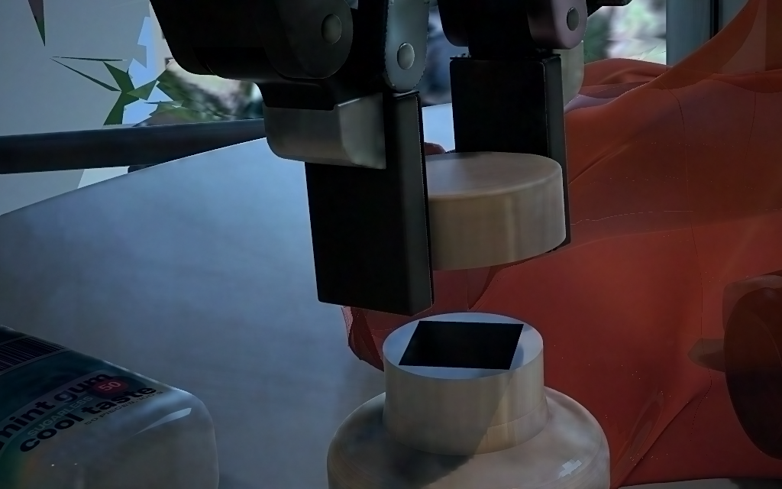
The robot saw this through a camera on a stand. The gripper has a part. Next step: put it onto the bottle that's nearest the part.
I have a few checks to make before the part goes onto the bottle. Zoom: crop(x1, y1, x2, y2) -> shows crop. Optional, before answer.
crop(240, 69, 660, 489)
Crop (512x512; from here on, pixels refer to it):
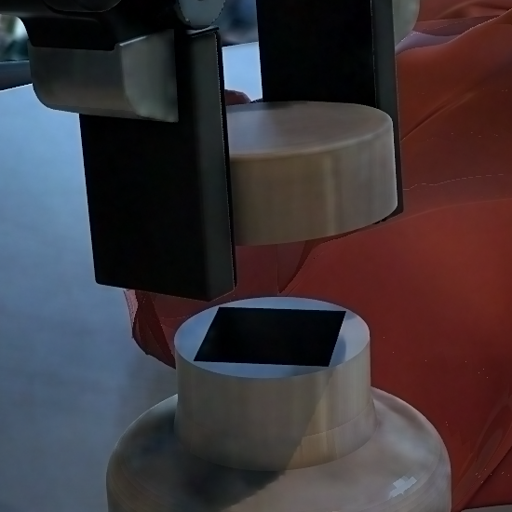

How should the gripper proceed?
Swing the part's tail end 6° to the near side, pivoting on its lower end. Shift the part 7.4 mm to the far side. Then slide it straight on.
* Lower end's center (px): [265, 210]
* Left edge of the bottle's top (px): [172, 339]
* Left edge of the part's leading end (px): [135, 220]
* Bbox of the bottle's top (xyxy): [174, 297, 369, 377]
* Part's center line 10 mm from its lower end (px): [260, 145]
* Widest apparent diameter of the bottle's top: 196 px
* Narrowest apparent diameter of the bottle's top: 81 px
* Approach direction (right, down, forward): [0.06, 0.94, 0.35]
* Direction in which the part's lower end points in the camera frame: [0.09, 0.97, 0.24]
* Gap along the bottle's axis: 23.8 mm
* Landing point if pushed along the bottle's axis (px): [272, 355]
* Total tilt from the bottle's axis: 7°
